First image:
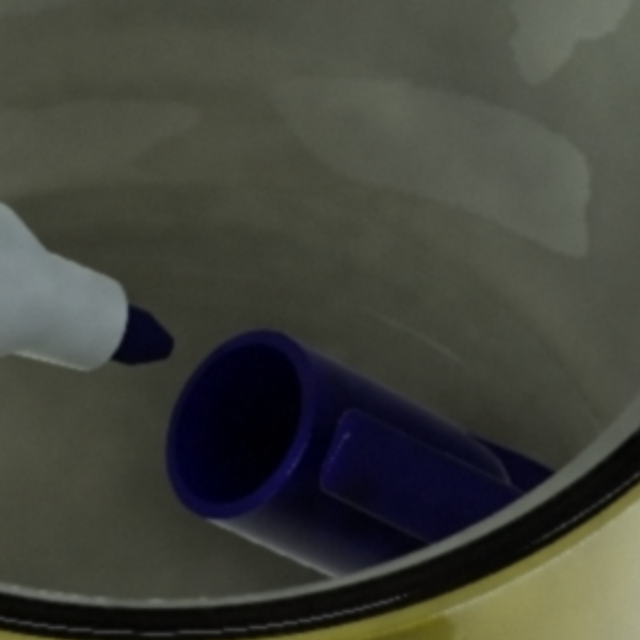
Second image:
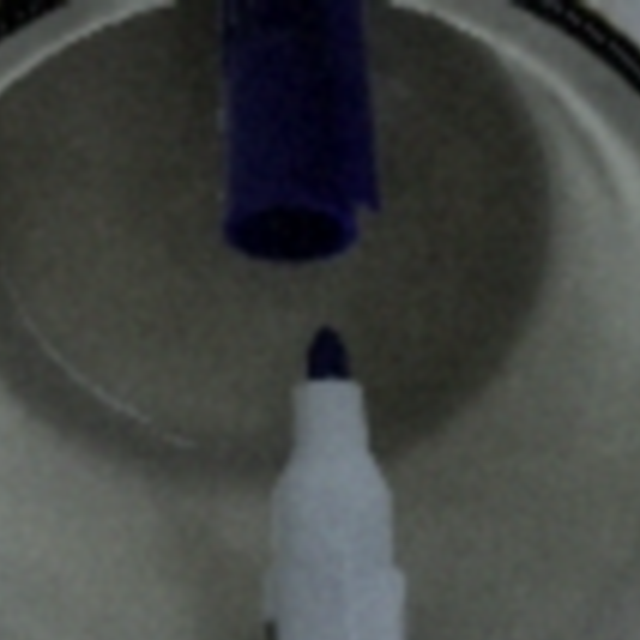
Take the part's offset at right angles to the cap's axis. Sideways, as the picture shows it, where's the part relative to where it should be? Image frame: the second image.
Too far right
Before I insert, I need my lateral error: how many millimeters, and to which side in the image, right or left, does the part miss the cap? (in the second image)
3.8 mm, right
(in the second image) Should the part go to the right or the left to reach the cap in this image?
The left
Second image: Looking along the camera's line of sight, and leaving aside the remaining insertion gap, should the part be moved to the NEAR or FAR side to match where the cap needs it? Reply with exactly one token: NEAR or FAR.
FAR
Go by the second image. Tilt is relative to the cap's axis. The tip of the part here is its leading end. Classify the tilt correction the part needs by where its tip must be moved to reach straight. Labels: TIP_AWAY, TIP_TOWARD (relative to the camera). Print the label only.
TIP_AWAY
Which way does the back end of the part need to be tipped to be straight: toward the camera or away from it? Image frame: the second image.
The back end needs to be tipped toward the camera.
